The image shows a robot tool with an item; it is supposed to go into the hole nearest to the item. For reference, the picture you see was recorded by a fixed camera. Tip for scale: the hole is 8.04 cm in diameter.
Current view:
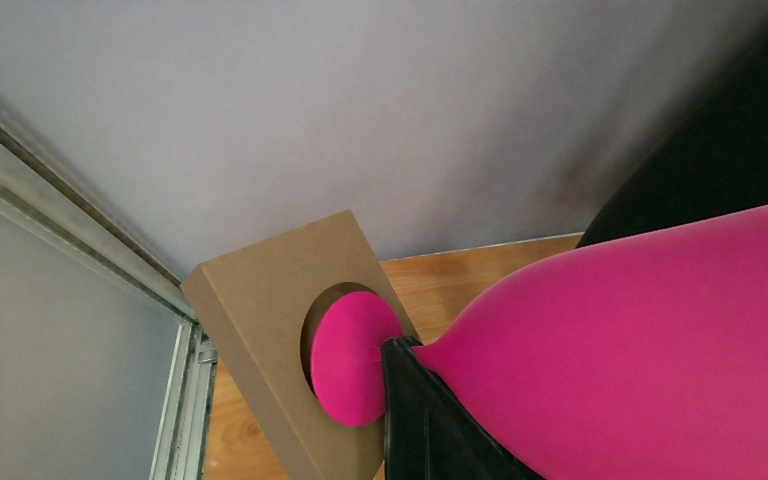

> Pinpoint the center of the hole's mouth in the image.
(357, 342)
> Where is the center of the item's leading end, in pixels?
(363, 353)
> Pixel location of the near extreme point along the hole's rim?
(299, 350)
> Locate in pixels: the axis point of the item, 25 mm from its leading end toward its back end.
(393, 354)
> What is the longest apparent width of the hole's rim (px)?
135
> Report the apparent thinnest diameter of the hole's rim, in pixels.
100
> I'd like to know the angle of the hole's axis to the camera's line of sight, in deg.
39.0
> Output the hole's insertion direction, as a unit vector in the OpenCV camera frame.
[-0.69, 0.35, 0.63]
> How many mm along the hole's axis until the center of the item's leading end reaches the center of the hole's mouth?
6.0 mm
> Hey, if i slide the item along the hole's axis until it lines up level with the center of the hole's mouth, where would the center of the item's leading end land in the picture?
(357, 354)
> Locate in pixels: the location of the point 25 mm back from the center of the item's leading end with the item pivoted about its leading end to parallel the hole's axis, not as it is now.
(391, 349)
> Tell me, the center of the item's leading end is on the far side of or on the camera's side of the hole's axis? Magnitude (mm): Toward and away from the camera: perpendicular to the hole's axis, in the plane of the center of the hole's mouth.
0.8 mm to the camera's side
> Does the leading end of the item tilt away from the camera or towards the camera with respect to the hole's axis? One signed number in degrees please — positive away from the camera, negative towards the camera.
-1.2
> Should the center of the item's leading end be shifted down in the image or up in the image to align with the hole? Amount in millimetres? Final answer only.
6.8 mm up
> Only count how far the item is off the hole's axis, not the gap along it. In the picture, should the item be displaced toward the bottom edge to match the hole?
No
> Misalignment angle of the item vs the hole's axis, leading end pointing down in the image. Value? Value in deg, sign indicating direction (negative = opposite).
-6.4
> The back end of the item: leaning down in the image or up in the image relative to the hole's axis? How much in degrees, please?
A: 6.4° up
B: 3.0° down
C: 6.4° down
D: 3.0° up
C
